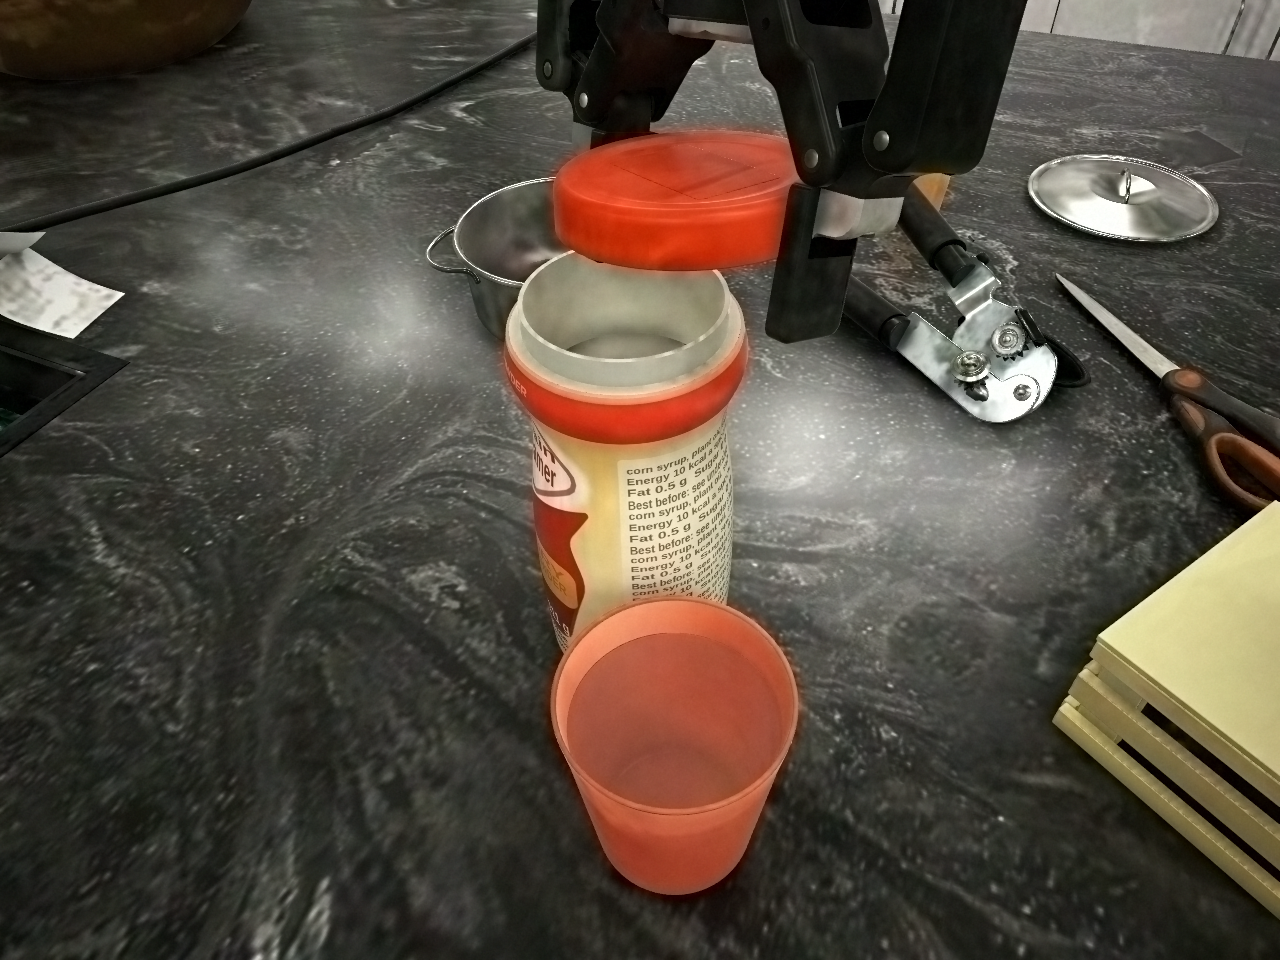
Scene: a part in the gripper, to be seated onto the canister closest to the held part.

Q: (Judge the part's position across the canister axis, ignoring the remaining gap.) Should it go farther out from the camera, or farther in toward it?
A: Farther out from the camera, 9.5 mm.

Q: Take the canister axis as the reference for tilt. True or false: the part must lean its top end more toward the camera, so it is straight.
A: True

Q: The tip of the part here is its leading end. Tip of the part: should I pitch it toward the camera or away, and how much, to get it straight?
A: Away, 10°

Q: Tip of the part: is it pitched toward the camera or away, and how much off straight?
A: Toward, 10°

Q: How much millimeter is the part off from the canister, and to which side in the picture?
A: 19.9 mm to the right

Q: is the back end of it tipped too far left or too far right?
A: left
